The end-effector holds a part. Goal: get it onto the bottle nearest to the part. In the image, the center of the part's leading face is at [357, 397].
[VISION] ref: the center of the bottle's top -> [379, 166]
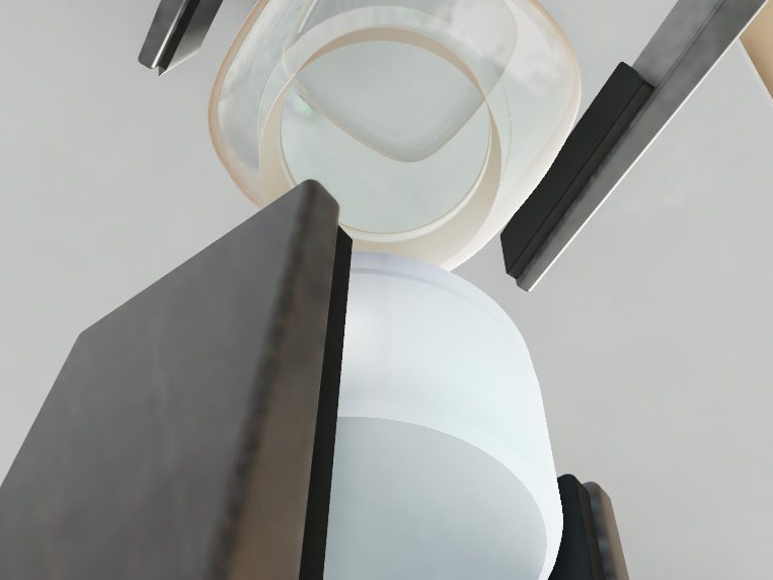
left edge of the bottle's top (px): [258, 150]
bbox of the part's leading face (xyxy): [181, 250, 533, 513]
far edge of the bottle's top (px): [364, 280]
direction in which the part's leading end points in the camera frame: [0.02, -0.61, 0.79]
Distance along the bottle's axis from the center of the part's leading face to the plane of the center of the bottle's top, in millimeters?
Can't tell exactly when looking along the axis: roughly 33 to 47 mm. A side view would help.
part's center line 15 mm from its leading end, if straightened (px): [348, 471]
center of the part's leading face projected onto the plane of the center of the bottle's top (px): [371, 284]
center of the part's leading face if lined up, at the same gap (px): [368, 244]
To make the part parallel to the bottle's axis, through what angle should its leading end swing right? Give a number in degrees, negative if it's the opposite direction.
+4
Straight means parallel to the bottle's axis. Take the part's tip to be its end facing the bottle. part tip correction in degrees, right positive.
4
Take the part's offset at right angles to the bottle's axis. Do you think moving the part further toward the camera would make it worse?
No
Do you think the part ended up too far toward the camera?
No
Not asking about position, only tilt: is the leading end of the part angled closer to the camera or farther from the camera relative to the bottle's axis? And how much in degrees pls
16° closer
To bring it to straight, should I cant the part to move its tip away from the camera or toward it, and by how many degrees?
Tip away from the camera, 16°
